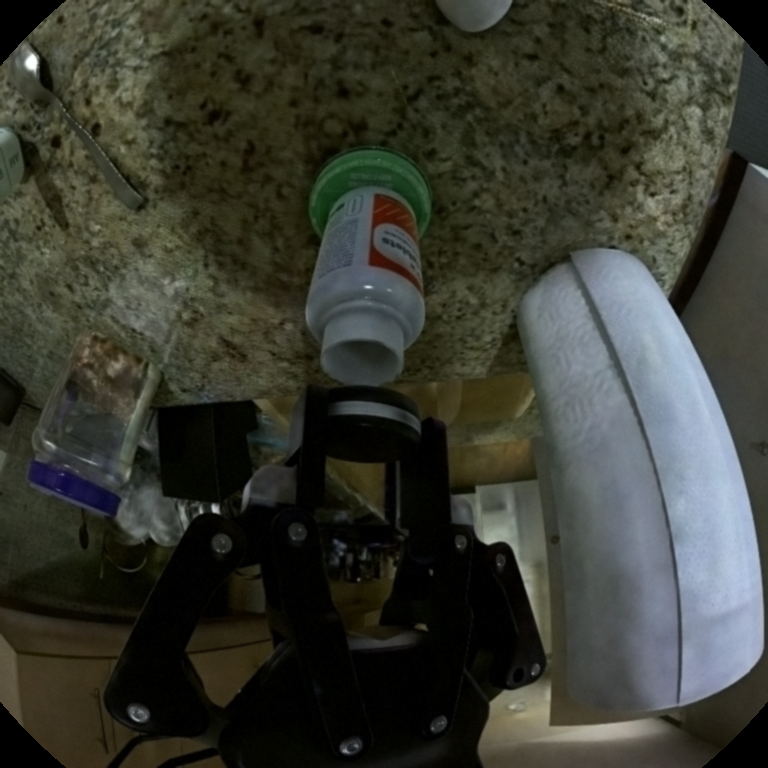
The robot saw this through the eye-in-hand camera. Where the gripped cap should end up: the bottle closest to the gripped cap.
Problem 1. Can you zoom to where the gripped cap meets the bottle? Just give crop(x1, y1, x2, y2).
crop(290, 310, 450, 470)
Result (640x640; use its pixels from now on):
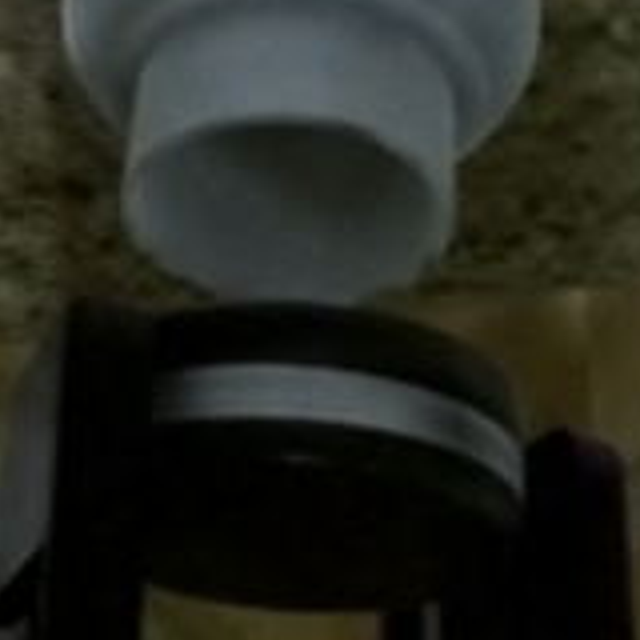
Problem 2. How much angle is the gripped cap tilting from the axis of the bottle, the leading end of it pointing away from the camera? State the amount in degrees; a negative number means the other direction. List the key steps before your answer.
Leading end at (300, 403)
10 mm back along its center line: (292, 507)
If it were straight, that would be at (295, 504)
The difference has a component of 2.9 px away from the camera
At about 4.58 px/mm, that's 2.9 / 4.58 = 0.6 mm
Its back end leans asin(0.6 / 10) = 3° that way, so its leading end points toward the camera
=> -3
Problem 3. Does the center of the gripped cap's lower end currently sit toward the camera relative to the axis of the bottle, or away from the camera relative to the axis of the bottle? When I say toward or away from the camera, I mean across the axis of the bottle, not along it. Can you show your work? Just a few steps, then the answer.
Leading end at (300, 403), bottle at (286, 221)
Gap along the axis ≈ 17.1 mm
Pushed straight on, it lands at (307, 247)
Its miss has a component of 23.9 px away from the camera
Scale that way ≈ 5.99 px/mm
Offset = 23.9 / 5.99 = 4.0 mm
=> Away
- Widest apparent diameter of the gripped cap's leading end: 441 px
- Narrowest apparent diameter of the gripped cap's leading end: 185 px
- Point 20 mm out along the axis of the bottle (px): (276, 410)
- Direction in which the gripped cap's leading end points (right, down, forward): [0.04, -0.87, 0.48]
